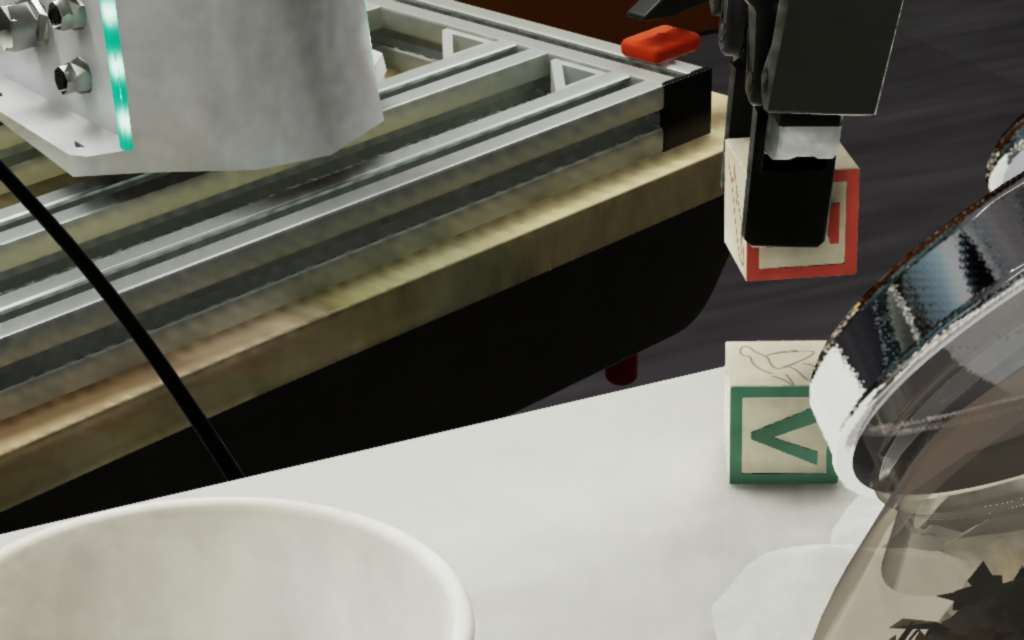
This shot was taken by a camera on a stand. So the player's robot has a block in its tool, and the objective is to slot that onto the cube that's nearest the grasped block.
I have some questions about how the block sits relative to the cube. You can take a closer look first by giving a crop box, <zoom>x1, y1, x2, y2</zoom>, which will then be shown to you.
<zoom>620, 130, 990, 500</zoom>
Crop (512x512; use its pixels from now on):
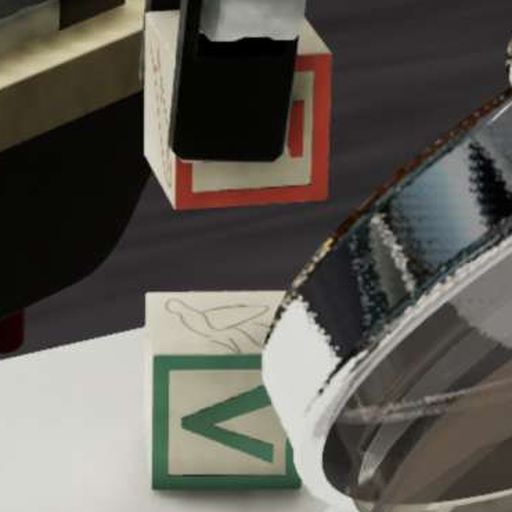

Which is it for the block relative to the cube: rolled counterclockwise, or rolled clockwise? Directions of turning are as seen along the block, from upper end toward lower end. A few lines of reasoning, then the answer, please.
Across its lower end, its midline runs from [158, 182] to [309, 172]
Matched to the cube, that would run from [157, 177] to [310, 176]
So it's rolled about 9° counterclockwise
=> Counterclockwise

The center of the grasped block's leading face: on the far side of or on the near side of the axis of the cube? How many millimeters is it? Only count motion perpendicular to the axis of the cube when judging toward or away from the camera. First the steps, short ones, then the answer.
Lower end at [233, 177], cube at [223, 321]
Gap along the axis ≈ 31.4 mm
Pushed straight on, it lands at [230, 325]
Its miss has a component of 3.6 px to the near side
Scale that way ≈ 2.09 px/mm
Offset = 3.6 / 2.09 = 1.7 mm
=> Near side, 1.7 mm

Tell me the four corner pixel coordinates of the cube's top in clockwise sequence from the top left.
[144, 290], [293, 289], [306, 353], [151, 354]

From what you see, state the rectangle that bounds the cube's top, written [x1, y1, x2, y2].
[144, 289, 306, 354]

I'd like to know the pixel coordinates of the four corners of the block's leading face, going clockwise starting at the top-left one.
[143, 154], [290, 144], [328, 200], [174, 210]

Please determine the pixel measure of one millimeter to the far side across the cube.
2.1

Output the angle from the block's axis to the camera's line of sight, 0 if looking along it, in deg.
69°

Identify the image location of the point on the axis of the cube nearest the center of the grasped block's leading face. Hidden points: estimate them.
[226, 173]
